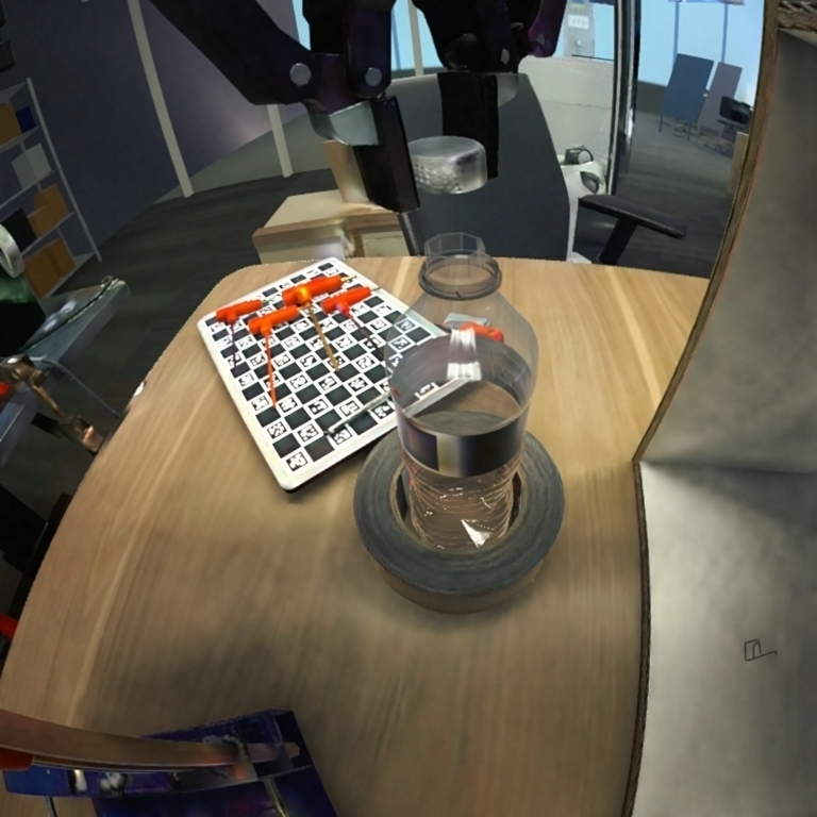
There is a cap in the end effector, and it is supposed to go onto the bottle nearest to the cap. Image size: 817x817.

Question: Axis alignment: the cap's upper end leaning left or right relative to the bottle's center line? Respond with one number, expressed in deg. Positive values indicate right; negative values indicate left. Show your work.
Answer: Bottom at [445, 178]
10 mm back along its center line: [444, 150]
If it were straight, that would be at [444, 149]
The difference has a component of 0.0 px left
At about 3.25 px/mm, that's 0.0 / 3.25 = 0.0 mm
Its upper end leans asin(0.0 / 10) = 0° that way
Final answer: 0
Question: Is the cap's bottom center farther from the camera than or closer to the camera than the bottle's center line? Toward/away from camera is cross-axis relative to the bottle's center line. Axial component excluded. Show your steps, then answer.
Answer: Bottom at [445, 178], bottle at [454, 245]
Gap along the axis ≈ 23.4 mm
Pushed straight on, it lands at [449, 241]
Its miss has a component of 3.7 px farther from the camera
Scale that way ≈ 1.26 px/mm
Offset = 3.7 / 1.26 = 2.9 mm
Final answer: farther
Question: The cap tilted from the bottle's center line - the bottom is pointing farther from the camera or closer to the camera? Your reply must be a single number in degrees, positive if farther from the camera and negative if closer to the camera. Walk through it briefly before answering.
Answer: Bottom at [445, 178]
10 mm back along its center line: [444, 150]
If it were straight, that would be at [444, 149]
The difference has a component of 0.5 px closer to the camera
At about 0.72 px/mm, that's 0.5 / 0.72 = 0.7 mm
Its upper end leans asin(0.7 / 10) = 4° that way, so its bottom points farther from the camera
Final answer: 4
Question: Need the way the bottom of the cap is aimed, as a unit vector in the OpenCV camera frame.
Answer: [0.10, 0.60, 0.79]
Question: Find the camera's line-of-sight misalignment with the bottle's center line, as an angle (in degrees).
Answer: 63°
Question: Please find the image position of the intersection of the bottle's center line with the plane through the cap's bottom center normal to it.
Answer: [450, 180]
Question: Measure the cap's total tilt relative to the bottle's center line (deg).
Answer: 4°
